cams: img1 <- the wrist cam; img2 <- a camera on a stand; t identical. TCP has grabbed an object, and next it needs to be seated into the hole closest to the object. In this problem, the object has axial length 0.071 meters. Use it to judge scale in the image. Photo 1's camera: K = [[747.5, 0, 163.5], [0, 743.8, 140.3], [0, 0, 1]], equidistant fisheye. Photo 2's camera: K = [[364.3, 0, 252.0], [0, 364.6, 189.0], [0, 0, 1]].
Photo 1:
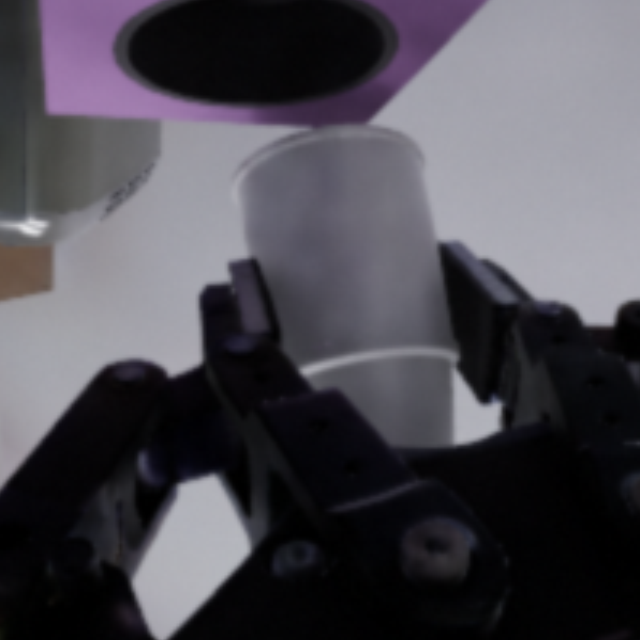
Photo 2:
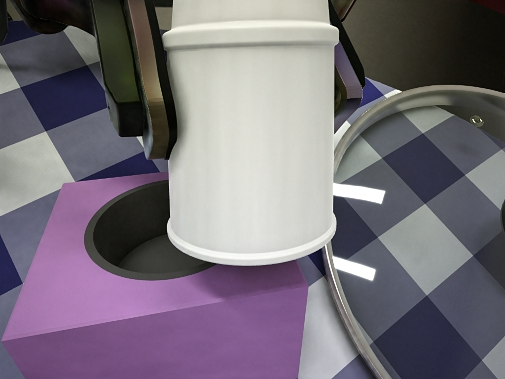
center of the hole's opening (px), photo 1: (256,54)
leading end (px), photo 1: (328,176)
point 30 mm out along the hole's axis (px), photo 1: (262,198)
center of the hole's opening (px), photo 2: (171,220)
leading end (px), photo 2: (252,223)
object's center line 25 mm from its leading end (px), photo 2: (249,134)
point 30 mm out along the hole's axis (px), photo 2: (158,143)
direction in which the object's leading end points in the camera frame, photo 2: [0.02, 0.94, 0.34]
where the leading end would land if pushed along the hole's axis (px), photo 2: (252,265)
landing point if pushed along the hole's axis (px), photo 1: (324,112)
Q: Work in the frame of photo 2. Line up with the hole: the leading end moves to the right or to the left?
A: left
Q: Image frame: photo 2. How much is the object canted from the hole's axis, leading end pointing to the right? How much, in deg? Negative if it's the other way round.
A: -1.3
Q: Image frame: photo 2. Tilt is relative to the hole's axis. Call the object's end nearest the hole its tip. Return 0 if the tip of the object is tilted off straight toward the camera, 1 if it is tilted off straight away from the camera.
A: 0
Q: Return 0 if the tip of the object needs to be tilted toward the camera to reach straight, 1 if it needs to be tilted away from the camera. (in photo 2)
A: 1
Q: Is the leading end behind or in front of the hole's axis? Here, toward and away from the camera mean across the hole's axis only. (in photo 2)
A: in front
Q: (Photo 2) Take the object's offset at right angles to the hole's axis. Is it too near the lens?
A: Yes
